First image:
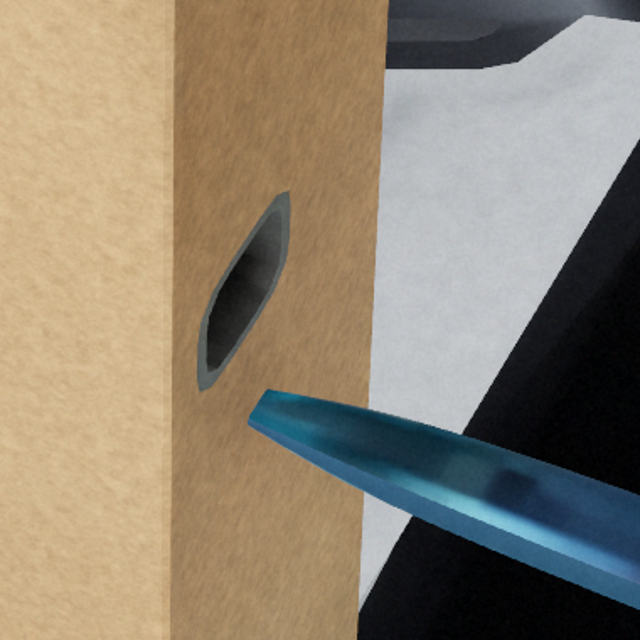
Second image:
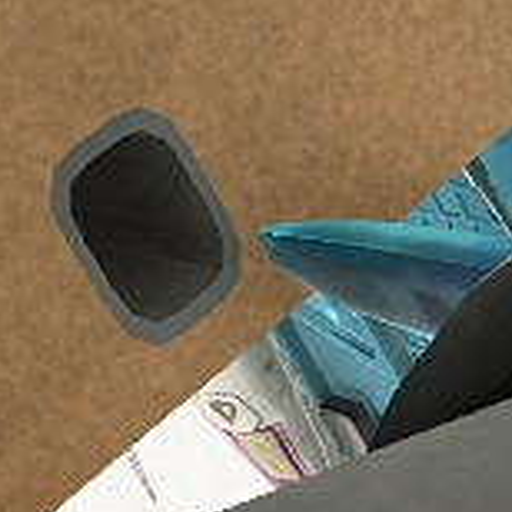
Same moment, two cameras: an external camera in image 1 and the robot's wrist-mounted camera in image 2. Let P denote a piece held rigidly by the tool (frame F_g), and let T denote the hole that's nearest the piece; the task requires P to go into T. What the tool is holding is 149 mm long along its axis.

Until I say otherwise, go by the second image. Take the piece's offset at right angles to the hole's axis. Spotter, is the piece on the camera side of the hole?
No
